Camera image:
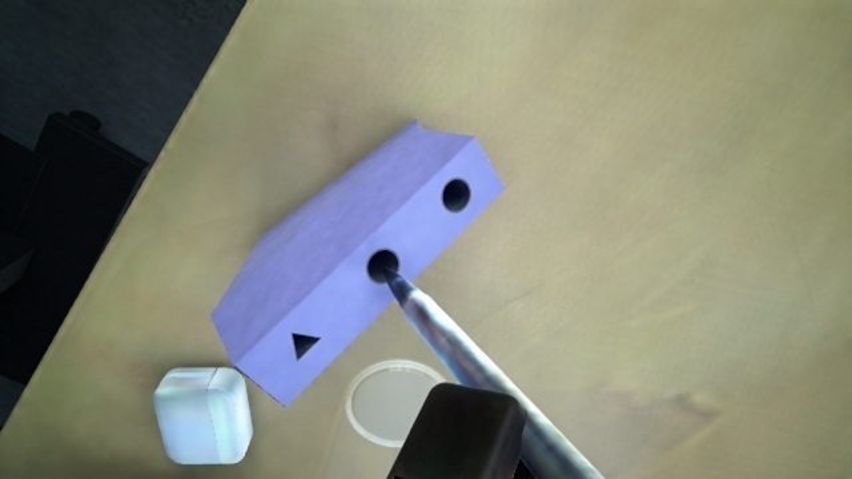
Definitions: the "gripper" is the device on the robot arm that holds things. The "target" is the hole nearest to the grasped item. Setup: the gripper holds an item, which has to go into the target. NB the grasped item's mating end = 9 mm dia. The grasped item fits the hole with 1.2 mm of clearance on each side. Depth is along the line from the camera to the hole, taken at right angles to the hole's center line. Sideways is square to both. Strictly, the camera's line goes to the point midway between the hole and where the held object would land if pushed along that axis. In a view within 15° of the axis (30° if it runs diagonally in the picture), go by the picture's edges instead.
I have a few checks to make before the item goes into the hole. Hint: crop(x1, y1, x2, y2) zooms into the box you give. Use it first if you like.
crop(310, 210, 450, 350)
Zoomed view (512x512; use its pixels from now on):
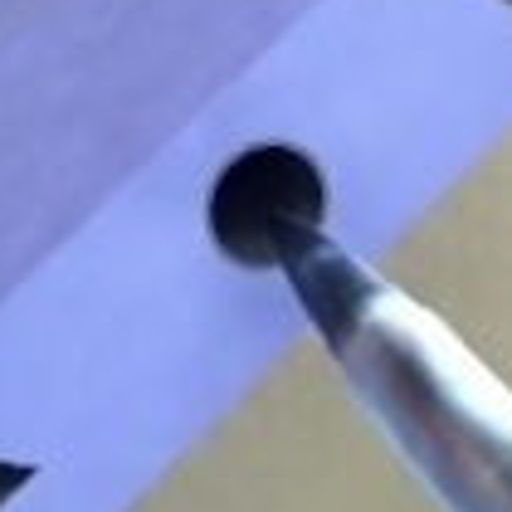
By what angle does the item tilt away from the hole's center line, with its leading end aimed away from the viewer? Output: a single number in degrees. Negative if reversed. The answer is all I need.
3
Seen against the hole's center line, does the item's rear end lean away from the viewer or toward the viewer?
toward
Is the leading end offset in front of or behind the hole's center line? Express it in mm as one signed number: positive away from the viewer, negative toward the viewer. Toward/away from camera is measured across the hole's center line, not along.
-0.4
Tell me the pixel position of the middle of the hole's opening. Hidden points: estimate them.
(267, 205)
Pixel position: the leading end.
(267, 211)
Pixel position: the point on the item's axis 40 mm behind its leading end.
(445, 414)
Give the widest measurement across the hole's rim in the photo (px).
122 px
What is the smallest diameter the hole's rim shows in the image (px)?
106 px
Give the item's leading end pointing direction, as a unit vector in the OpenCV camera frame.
[-0.39, -0.32, 0.86]
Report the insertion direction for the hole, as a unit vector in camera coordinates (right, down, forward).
[-0.50, -0.24, 0.83]
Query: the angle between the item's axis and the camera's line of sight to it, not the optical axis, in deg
29°
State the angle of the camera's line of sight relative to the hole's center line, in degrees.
31°
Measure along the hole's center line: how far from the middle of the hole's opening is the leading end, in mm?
1.1 mm
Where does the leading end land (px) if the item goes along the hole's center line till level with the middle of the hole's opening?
(262, 207)
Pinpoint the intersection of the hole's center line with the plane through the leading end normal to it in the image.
(273, 209)
